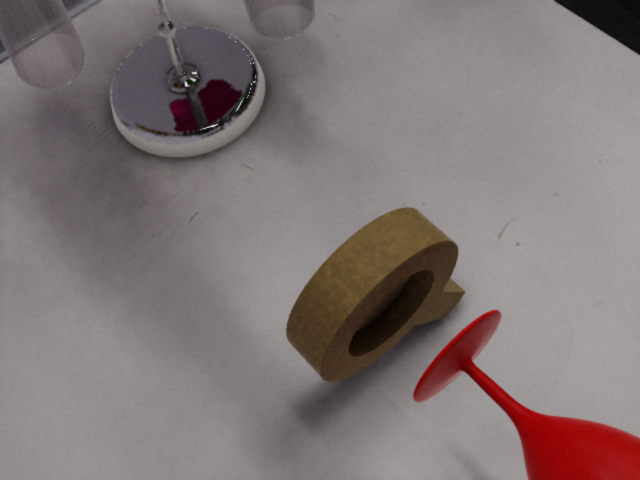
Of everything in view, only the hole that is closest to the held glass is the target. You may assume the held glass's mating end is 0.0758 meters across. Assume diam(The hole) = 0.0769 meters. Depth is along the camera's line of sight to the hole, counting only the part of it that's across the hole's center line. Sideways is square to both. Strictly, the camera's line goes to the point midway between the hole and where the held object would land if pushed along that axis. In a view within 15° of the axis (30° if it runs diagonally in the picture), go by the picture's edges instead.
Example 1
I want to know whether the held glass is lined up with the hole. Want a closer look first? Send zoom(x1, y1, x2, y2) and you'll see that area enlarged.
zoom(260, 120, 620, 480)
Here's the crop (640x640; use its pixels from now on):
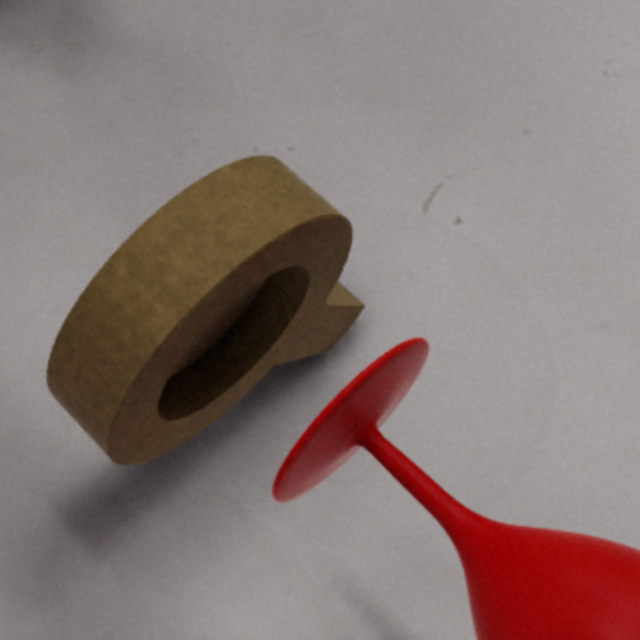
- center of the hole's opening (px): [235, 344]
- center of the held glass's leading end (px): [348, 418]
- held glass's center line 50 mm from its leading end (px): [460, 522]
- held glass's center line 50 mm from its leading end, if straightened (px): [459, 524]
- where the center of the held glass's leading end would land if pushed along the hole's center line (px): [246, 320]
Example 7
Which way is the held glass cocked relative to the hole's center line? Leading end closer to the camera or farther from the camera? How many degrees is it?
farther, 1°
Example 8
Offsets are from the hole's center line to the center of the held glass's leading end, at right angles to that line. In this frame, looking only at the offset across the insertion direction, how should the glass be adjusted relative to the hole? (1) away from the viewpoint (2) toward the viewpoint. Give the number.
1
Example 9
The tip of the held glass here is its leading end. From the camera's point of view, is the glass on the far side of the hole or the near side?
The near side
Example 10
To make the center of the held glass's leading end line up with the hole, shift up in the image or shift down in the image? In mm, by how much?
down, 9.3 mm
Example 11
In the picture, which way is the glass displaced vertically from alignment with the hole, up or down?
Up
